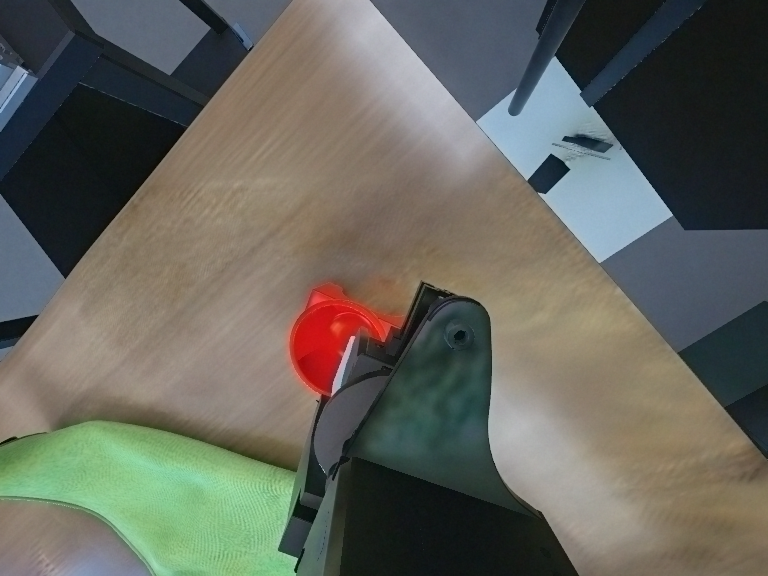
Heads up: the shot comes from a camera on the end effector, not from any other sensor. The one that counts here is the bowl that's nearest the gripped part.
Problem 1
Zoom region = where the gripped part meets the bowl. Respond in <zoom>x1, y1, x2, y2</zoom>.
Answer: <zoom>250, 240, 520, 510</zoom>
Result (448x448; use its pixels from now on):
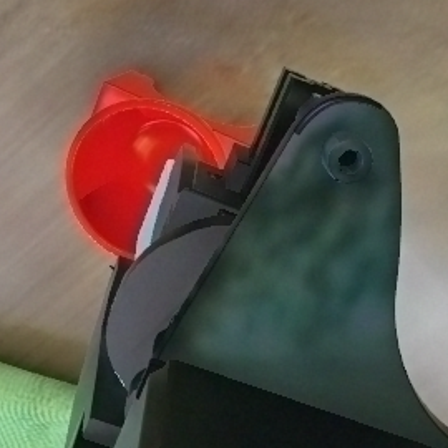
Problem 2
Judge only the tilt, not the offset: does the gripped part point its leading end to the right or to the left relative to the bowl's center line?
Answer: left
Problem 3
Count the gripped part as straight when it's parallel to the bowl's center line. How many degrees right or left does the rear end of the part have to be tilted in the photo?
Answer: 15.7° left.
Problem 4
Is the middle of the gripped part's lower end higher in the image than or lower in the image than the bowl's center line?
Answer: lower
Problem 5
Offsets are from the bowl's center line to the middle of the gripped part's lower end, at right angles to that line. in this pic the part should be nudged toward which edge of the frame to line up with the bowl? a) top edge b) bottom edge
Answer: a
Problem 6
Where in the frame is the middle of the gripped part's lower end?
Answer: (196, 212)
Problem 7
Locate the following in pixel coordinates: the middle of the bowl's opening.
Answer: (145, 184)
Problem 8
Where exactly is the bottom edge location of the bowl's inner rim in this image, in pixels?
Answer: (146, 257)
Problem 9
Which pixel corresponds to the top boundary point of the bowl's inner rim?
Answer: (143, 108)
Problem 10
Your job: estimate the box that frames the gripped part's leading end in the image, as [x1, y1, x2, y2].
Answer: [136, 156, 256, 265]
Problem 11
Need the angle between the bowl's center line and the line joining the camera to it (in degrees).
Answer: 26.1°
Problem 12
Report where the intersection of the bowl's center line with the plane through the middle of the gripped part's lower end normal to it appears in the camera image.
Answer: (135, 194)
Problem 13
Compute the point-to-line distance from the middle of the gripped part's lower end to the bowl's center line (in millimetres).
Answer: 17 mm
